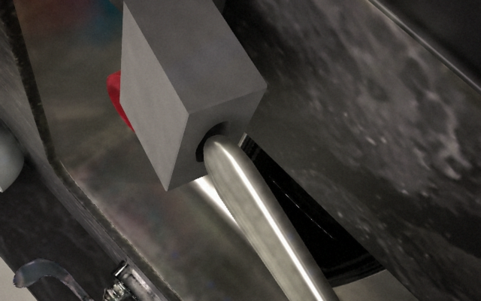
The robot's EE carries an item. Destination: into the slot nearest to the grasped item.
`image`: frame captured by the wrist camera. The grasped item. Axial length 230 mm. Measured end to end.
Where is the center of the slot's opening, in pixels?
(212, 143)

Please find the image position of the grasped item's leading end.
(208, 139)

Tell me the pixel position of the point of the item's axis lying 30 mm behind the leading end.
(271, 235)

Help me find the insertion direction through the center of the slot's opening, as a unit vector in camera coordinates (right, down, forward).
[-0.49, -0.82, 0.30]

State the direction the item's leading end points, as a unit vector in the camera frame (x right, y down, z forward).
[-0.54, -0.80, 0.27]

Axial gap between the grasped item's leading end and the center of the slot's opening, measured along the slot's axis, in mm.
1.7 mm

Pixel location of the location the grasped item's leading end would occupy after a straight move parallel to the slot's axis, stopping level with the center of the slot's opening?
(205, 134)

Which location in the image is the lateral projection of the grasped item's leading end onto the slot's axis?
(215, 147)

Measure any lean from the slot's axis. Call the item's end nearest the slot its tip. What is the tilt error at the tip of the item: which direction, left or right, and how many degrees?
Left, 3°

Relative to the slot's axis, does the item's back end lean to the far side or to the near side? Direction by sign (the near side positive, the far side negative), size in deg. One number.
-2

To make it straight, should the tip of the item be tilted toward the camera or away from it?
The tip should be tilted 2° away from the camera.

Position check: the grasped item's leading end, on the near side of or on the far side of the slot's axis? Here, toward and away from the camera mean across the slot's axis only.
Near side

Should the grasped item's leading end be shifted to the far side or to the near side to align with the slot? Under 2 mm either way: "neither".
Far side

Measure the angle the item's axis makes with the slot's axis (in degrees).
4°

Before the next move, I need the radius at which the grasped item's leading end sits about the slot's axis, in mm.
8.7 mm
